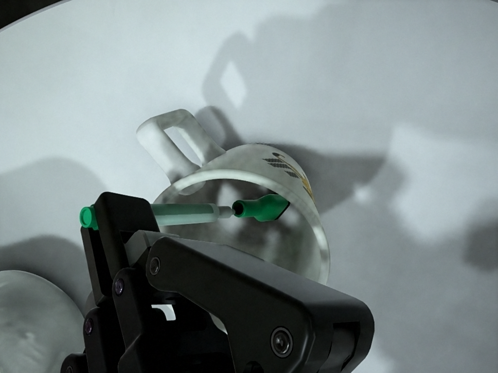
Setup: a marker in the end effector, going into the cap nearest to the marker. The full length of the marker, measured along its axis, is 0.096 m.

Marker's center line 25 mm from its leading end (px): [208, 212]
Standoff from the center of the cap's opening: 1 mm
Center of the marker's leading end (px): [236, 211]
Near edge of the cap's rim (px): [243, 208]
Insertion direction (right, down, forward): [0.57, 0.02, 0.82]
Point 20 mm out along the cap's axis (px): [216, 209]
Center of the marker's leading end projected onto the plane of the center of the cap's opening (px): [237, 211]
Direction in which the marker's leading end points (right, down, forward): [0.57, 0.03, 0.82]
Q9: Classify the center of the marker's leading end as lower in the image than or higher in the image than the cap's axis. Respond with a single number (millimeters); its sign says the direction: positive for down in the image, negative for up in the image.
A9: 2
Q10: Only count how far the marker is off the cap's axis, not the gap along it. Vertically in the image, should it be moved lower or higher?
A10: Higher
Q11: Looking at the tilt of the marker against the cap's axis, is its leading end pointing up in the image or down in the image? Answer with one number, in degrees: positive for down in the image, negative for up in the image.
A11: 0.5
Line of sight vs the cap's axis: 36.3°
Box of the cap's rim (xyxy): [233, 202, 243, 214]
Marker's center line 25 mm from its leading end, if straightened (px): [207, 213]
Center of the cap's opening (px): [238, 208]
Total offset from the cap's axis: 2 mm
